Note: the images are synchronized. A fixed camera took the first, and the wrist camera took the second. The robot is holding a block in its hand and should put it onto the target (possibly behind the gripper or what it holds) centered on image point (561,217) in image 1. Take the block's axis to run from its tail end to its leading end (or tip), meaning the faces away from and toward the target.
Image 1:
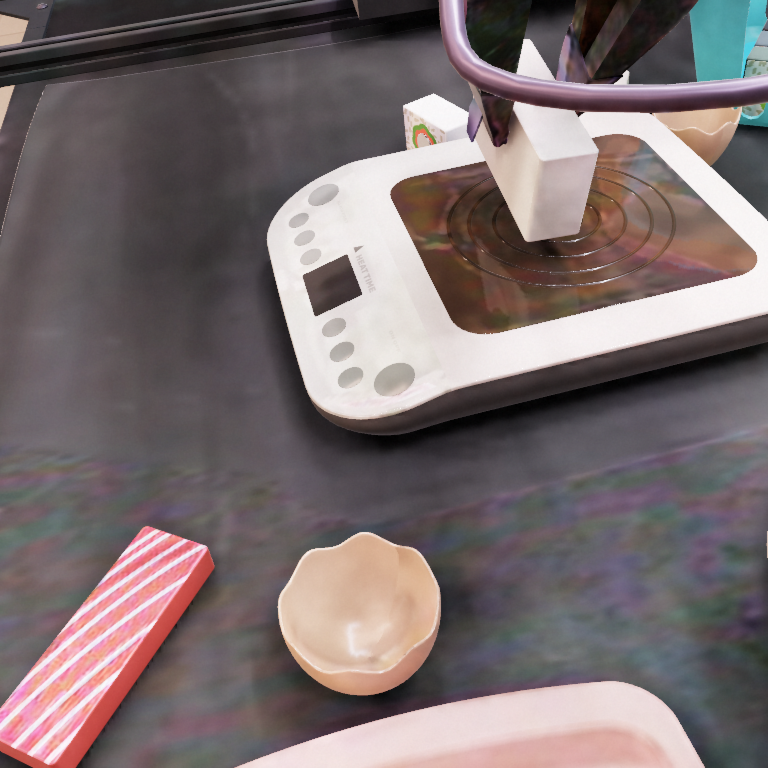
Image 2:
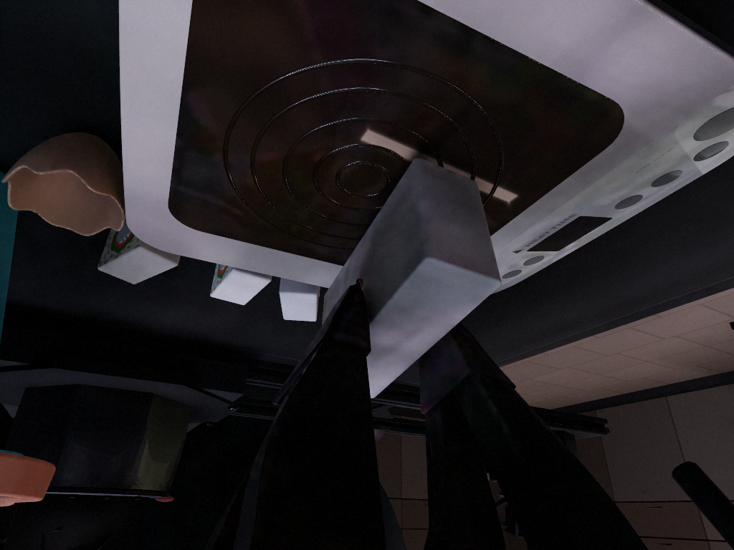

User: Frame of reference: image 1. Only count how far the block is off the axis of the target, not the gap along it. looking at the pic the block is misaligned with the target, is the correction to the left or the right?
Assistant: to the right
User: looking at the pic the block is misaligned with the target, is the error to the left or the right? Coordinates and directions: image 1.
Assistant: to the left
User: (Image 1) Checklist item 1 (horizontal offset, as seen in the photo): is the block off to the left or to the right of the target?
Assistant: Left
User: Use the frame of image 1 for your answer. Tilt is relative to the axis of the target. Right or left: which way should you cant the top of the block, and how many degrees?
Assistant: Left, 8 degrees
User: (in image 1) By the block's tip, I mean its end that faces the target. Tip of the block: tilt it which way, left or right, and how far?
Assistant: 8° to the right
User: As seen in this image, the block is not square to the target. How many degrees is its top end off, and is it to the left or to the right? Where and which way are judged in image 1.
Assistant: 8 degrees, to the right
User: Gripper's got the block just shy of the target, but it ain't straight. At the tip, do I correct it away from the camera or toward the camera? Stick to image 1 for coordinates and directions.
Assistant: Toward
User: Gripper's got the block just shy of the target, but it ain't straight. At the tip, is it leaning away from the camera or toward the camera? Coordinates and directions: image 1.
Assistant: Away
